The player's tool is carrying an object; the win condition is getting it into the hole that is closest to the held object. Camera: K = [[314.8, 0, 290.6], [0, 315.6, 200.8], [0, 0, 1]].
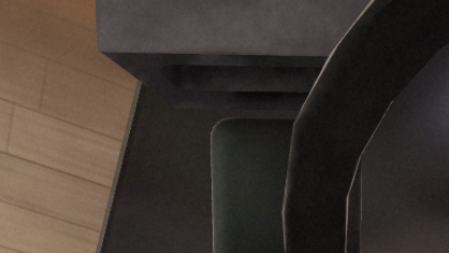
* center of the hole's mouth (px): (254, 80)
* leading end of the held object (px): (286, 119)
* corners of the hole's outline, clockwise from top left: (150, 64), (348, 67), (333, 92), (178, 90)
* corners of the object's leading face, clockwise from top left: (218, 115), (355, 115), (346, 123), (226, 123)
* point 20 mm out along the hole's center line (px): (254, 130)
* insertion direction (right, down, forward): [0.00, -1.00, -0.06]
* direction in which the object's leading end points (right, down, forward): [0.00, -1.00, -0.08]
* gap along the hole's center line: 13 mm
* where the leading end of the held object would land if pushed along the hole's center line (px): (286, 91)
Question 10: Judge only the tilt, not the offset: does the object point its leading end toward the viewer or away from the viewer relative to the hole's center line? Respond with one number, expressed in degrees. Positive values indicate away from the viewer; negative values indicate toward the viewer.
-1
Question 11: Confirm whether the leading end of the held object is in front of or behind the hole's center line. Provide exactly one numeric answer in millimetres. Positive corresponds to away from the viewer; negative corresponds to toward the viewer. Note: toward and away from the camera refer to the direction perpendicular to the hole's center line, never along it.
15
